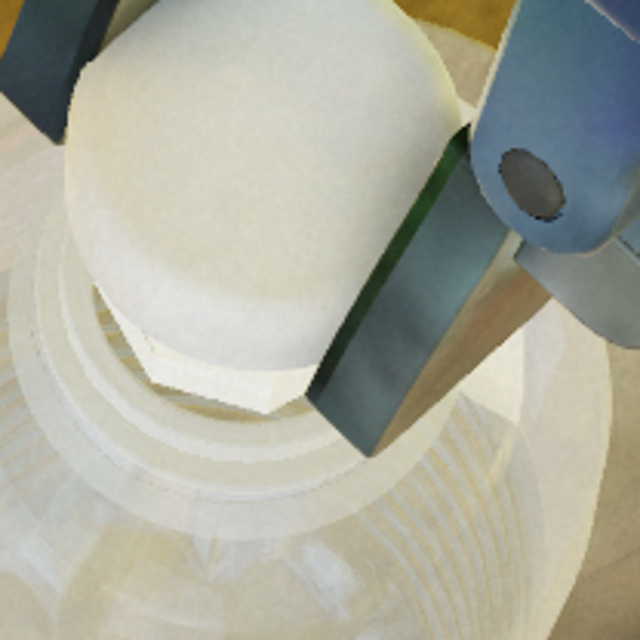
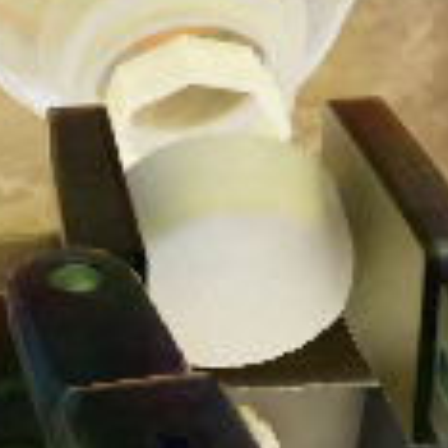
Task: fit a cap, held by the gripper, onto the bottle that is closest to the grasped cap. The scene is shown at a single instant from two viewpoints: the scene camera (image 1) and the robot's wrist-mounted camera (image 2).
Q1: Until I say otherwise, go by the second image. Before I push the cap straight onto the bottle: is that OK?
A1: Yes. It's lined up and straight, so slide it straight on.
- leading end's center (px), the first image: (262, 182)
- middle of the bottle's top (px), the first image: (251, 237)
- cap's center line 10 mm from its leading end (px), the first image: (265, 137)
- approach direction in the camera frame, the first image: [-0.02, 0.33, 0.94]
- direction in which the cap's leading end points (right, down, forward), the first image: [0.01, 0.33, 0.94]
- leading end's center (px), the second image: (216, 220)
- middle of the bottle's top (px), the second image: (197, 144)
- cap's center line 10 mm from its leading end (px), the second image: (230, 287)
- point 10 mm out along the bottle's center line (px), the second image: (212, 202)
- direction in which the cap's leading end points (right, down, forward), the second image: [-0.02, -0.60, 0.80]
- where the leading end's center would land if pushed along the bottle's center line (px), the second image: (197, 144)
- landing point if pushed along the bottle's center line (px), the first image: (252, 235)

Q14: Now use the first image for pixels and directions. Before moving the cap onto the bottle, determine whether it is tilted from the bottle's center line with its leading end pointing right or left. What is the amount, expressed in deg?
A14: right, 2°
